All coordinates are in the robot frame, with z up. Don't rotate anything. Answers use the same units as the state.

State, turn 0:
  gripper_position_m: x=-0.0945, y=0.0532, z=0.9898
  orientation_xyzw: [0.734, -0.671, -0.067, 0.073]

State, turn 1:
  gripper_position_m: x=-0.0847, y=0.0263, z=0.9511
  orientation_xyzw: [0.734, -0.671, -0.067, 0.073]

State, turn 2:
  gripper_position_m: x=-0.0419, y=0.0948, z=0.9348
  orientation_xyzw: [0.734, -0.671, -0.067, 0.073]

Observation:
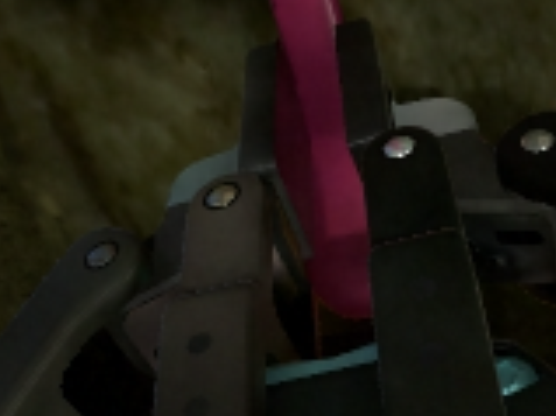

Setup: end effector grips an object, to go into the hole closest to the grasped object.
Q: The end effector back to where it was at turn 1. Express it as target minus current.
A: x=-0.0428, y=-0.0685, z=0.0163
